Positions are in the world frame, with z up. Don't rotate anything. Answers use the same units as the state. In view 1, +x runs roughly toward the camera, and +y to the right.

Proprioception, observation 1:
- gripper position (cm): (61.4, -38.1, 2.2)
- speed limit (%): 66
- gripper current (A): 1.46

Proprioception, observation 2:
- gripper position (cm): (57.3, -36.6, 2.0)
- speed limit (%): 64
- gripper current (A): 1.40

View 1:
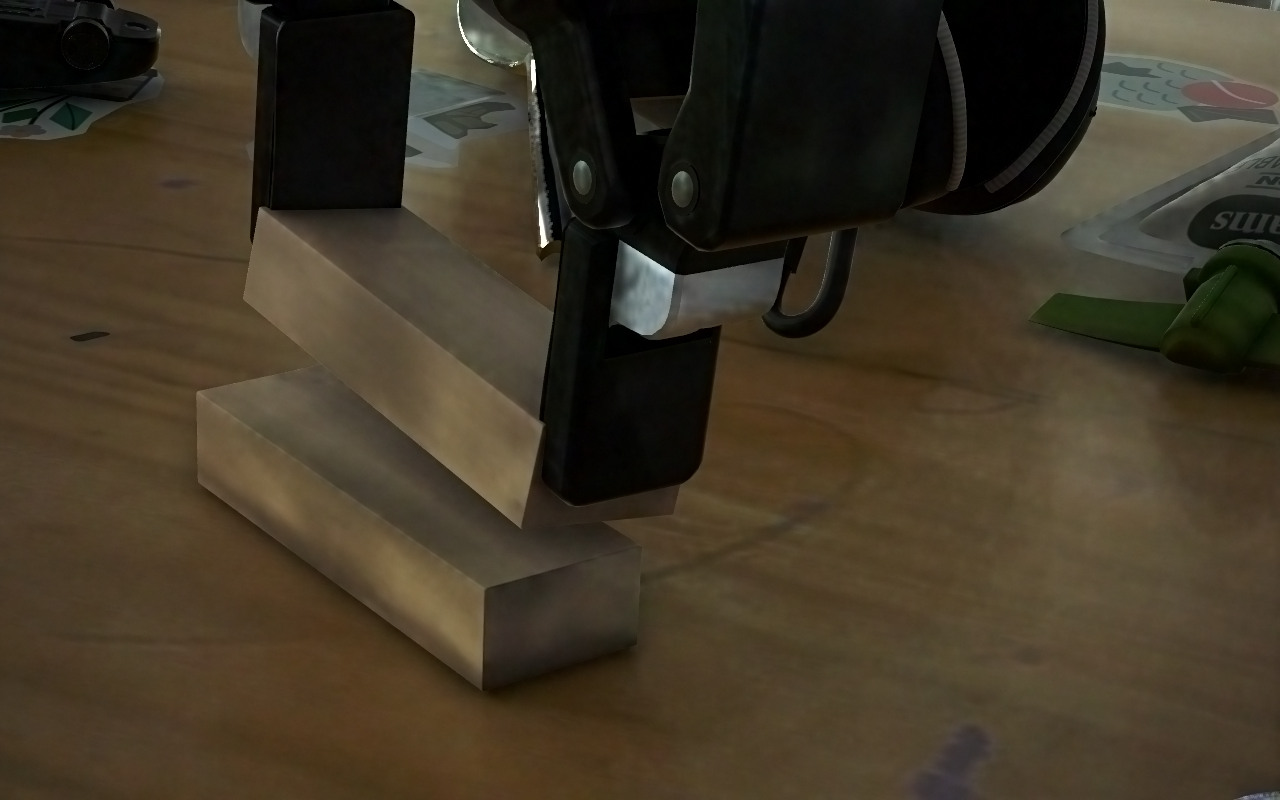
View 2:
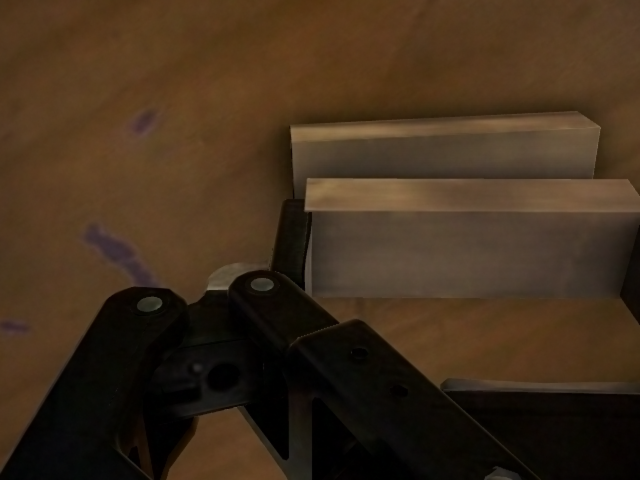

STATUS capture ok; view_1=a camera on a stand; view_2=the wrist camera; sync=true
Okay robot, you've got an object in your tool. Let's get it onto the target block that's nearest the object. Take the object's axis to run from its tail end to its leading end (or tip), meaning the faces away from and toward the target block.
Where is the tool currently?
(57.3, -36.6, 2.0)
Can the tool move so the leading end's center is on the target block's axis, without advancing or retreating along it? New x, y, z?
(58.0, -37.1, 2.0)
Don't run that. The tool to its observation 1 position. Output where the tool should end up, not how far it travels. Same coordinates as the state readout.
(61.4, -38.1, 2.2)
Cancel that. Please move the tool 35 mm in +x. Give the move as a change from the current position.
(3.5, 0.0, 0.0)
